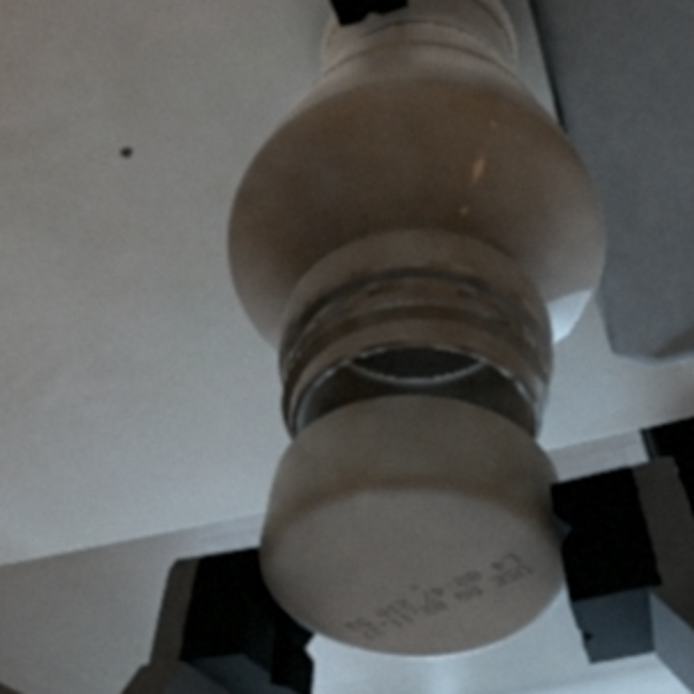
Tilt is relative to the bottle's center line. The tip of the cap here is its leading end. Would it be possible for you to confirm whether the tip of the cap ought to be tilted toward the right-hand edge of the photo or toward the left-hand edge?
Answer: It ought to be tilted toward the left-hand edge.
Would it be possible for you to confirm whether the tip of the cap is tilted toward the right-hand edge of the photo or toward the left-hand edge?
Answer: It is tilted toward the right-hand edge.
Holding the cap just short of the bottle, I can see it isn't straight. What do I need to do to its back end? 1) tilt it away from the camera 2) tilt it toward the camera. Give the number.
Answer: 1
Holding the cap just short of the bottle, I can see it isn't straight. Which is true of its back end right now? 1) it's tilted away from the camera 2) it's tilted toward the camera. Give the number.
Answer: 2
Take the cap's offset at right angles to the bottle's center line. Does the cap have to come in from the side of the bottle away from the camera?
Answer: Yes
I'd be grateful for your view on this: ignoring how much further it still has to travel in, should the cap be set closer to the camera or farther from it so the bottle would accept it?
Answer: closer
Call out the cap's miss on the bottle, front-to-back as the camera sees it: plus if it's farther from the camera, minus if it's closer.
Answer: +8 mm
